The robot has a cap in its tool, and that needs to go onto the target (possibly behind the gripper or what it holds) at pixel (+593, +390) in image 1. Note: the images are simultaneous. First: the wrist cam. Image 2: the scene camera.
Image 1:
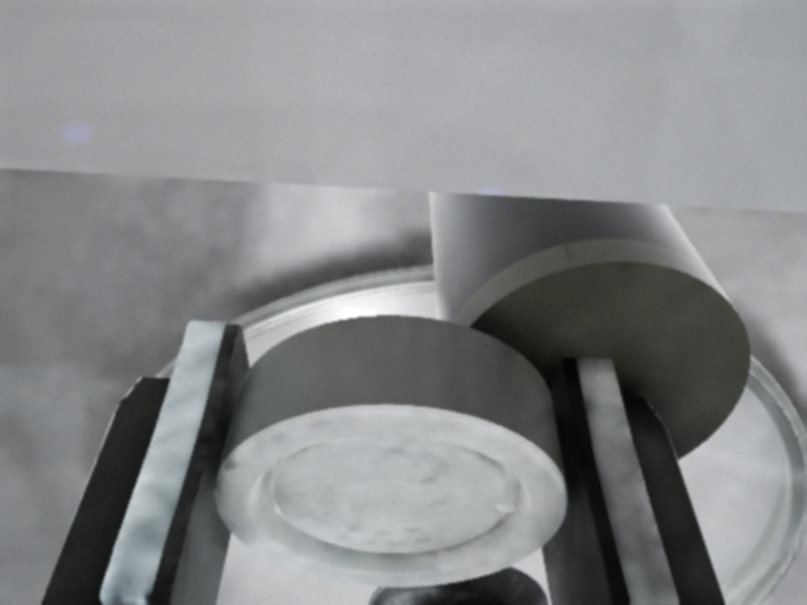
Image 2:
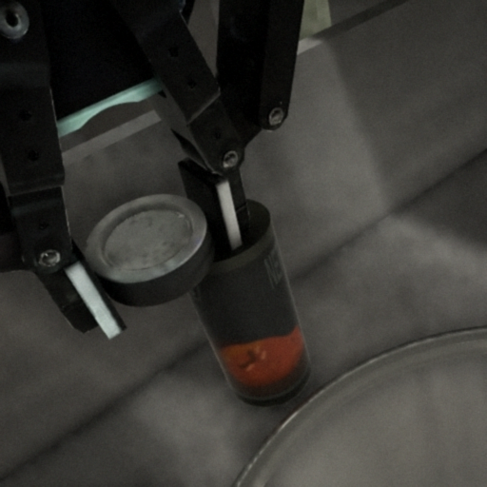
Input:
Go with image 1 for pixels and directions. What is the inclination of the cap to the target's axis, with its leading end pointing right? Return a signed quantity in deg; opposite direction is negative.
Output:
+3.0
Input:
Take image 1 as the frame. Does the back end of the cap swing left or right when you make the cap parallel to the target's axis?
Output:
right
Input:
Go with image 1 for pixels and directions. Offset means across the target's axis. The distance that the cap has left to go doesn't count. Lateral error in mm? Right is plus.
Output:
-26.4 mm
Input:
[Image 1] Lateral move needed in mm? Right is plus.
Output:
26.4 mm
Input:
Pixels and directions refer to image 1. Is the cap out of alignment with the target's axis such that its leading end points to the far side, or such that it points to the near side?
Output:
near side
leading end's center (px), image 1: (394, 423)
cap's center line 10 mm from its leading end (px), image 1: (392, 493)
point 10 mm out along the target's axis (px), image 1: (612, 446)
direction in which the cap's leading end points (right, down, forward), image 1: [0.01, -0.70, 0.71]
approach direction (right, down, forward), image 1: [-0.01, -0.58, 0.81]
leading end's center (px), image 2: (157, 259)
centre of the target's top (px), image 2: (217, 228)
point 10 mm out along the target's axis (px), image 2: (210, 206)
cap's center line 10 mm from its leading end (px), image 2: (148, 239)
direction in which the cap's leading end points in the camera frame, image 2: [0.17, 0.70, 0.69]
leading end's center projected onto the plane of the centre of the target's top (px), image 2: (161, 268)
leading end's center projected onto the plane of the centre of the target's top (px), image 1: (394, 401)
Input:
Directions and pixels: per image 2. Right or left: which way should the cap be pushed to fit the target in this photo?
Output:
It should be pushed to the right.
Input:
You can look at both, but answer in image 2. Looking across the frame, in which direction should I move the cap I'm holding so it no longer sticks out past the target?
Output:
To the right.
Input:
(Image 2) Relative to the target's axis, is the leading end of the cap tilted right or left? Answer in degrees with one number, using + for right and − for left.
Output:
-2.0
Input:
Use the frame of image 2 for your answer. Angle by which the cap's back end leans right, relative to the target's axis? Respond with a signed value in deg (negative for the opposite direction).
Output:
+2.0
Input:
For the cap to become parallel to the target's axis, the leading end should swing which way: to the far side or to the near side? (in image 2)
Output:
near side
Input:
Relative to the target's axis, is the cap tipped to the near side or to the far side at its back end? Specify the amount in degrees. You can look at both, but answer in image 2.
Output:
near side, 9.1 deg
